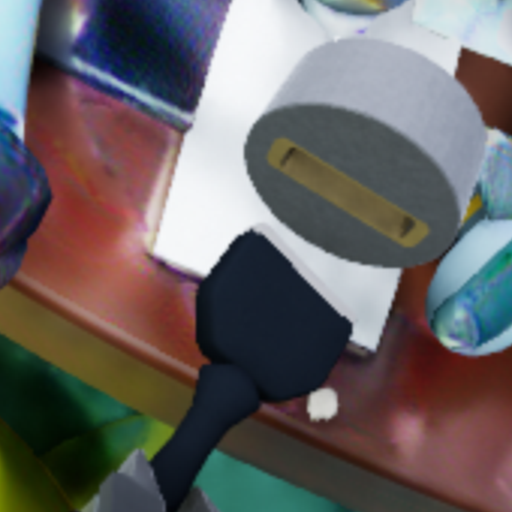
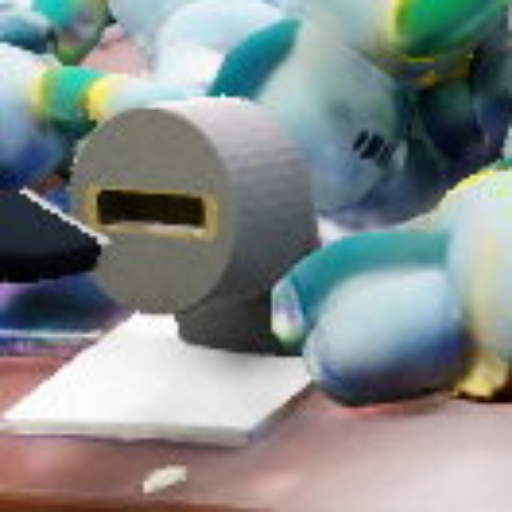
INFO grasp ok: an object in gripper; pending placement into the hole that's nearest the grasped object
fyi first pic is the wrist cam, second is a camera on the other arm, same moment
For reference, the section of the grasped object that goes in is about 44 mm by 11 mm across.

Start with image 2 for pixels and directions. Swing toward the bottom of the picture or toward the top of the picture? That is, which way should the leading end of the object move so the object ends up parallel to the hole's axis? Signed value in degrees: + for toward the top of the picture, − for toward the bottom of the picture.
0
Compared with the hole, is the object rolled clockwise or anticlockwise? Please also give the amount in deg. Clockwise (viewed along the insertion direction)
clockwise, 21 degrees
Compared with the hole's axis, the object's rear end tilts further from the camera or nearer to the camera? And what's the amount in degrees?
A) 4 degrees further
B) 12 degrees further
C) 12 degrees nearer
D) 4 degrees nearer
A
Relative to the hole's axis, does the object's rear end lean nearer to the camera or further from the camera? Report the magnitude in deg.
further, 4 degrees
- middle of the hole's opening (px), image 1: (347, 194)
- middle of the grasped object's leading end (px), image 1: (304, 273)
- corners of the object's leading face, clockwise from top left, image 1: (246, 225), (264, 219), (360, 317), (341, 321)
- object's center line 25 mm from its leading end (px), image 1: (260, 340)
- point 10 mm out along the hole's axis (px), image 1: (334, 217)
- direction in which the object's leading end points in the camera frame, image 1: [0.50, -0.59, 0.64]
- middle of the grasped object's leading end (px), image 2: (65, 226)
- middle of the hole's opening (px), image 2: (150, 211)
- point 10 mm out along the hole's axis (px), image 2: (125, 216)
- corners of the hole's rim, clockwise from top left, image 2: (97, 188), (204, 197), (205, 235), (97, 226)
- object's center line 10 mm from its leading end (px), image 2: (35, 232)
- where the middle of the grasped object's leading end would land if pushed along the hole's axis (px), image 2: (150, 211)
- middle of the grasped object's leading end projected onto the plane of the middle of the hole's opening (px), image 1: (346, 194)
